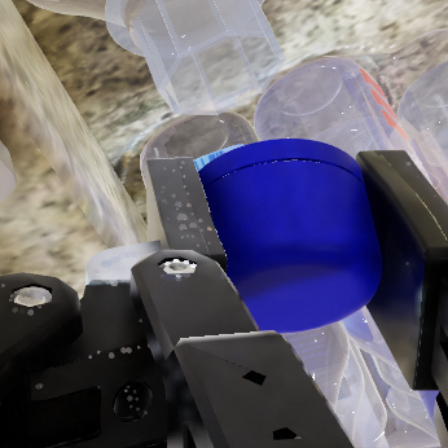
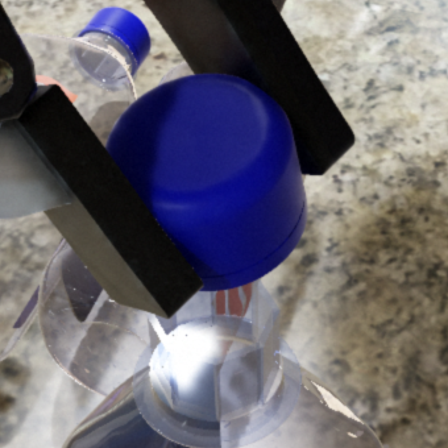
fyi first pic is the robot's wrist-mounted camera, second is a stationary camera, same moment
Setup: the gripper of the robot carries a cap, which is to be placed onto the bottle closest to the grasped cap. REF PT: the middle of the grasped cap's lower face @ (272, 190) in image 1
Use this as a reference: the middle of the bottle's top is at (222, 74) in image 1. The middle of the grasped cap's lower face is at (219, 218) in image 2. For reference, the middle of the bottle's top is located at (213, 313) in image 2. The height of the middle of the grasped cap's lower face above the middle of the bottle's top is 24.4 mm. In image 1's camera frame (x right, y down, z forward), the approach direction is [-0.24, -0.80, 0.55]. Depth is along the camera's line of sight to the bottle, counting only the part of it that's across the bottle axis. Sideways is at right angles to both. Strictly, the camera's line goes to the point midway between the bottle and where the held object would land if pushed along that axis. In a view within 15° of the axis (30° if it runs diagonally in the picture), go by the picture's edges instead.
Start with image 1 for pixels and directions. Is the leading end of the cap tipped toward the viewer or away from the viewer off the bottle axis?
Away
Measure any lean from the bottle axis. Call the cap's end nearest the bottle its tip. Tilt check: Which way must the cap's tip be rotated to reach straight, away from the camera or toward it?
The tip must be rotated 6° toward the camera.
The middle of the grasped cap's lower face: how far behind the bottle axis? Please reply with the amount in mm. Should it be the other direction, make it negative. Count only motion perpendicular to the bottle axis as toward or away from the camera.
+2.0
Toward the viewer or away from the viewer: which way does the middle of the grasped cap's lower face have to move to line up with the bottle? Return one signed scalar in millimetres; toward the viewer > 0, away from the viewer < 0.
+2.0
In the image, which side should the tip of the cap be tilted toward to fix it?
Left
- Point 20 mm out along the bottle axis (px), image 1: (260, 164)
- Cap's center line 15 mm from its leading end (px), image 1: (286, 268)
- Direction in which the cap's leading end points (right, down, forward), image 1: [-0.02, -0.81, 0.58]
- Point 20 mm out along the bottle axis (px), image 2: (209, 234)
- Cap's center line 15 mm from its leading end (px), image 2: (200, 158)
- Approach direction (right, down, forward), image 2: [-0.01, 0.65, 0.76]
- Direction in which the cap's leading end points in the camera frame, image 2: [0.15, 0.53, 0.84]
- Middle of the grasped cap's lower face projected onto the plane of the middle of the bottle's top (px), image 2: (223, 316)
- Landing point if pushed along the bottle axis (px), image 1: (225, 80)
